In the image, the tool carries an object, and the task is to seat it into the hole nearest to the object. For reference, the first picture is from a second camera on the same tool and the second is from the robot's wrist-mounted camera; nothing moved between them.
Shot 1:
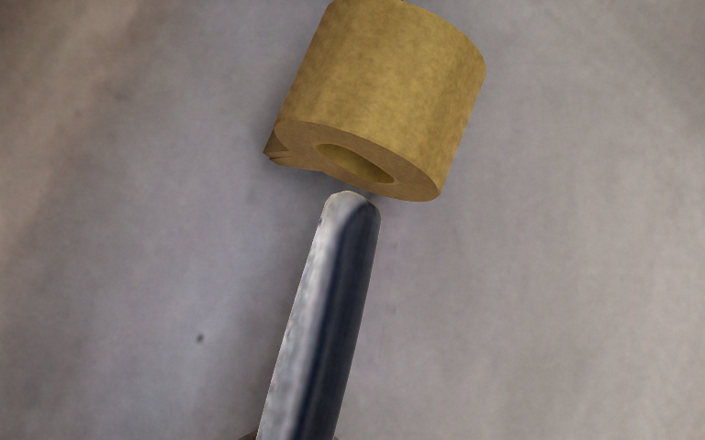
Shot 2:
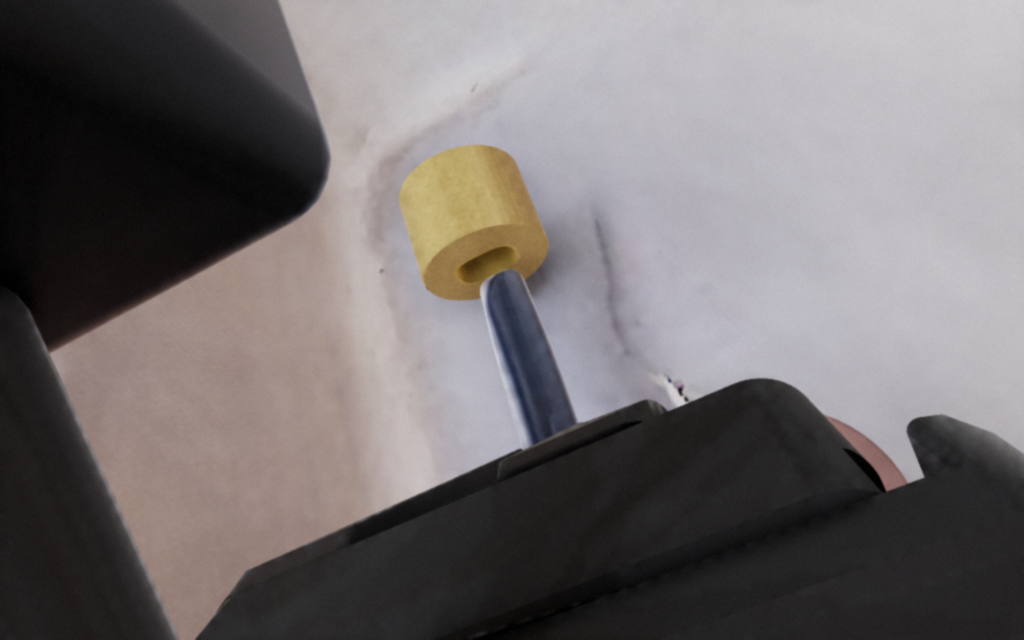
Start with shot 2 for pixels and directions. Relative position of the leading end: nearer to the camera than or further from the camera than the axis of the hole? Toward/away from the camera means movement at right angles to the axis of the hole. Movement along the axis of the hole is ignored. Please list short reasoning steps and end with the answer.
Shot 2: leading end at (499, 277), hole at (487, 265)
Shot 1: leading end at (357, 196), hole at (355, 164)
Let g be the gap along the axis, d the offset away from shot 2's camera, and s the offset to the right in shot 2
s ≈ 2.0 mm
In shot 2 it looks 4.2 mm out along the axis: 0.86 g + 0.51 d = 4.2
In shot 1 it looks 3.1 mm across the axis (right is positive): -0.71 d + 0.7 s = 3.1
Solving: g = 6.3 mm, d = -2.4 mm
Final answer: Nearer
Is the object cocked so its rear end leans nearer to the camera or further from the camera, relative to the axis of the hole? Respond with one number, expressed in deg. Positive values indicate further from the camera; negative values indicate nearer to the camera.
-11
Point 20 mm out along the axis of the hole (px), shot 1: (318, 252)
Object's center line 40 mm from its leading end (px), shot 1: (306, 390)
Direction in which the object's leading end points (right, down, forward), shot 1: [0.24, -0.91, 0.33]
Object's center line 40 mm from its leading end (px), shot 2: (539, 398)
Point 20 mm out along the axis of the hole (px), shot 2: (508, 325)
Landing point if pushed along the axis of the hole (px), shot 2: (492, 258)
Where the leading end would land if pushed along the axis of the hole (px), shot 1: (369, 169)
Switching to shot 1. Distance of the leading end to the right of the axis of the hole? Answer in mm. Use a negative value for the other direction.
+3.1
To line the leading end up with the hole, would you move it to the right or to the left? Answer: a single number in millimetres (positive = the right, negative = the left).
-3.1
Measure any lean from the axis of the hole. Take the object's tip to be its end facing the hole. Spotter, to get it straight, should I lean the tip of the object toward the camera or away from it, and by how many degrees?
Toward the camera, 9°
